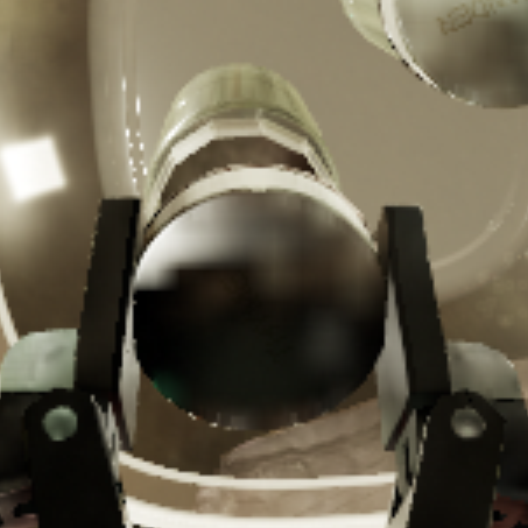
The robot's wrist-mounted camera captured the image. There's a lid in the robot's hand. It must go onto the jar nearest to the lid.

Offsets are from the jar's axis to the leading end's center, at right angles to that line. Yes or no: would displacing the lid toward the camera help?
Yes
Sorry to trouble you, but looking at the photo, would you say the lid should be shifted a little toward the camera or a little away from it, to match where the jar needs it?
toward
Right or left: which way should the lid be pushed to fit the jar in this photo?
It should be pushed to the left.
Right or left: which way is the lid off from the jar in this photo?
It's off to the right.
